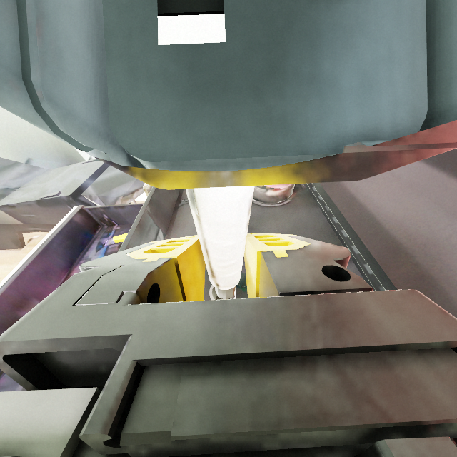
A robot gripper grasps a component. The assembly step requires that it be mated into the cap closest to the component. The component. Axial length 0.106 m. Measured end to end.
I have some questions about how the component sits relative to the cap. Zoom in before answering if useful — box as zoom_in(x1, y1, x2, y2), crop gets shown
zoom_in(180, 230, 280, 330)
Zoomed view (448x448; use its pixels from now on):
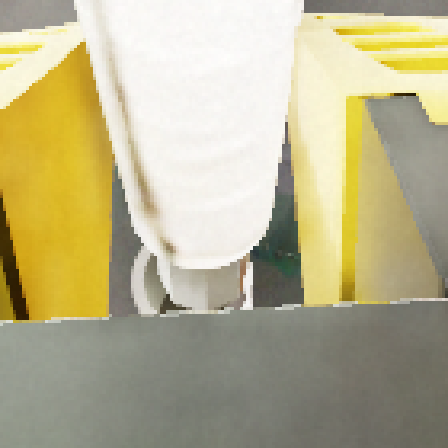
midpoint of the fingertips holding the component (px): x=198, y=46
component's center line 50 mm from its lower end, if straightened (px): x=177, y=131
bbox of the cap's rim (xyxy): [144, 230, 239, 325]
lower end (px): x=204, y=269
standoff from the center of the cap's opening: 2.1 mm

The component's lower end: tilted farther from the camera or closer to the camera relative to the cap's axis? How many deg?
closer, 5.0°

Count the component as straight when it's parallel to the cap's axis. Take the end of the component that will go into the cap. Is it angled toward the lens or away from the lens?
Toward the lens
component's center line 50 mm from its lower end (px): x=196, y=101
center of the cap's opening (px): x=191, y=276

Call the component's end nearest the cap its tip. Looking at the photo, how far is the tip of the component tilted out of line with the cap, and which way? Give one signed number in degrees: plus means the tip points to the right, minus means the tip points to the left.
-4.2°

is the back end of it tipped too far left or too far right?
right
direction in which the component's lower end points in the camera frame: [0.01, 0.75, 0.66]
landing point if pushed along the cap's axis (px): x=204, y=273
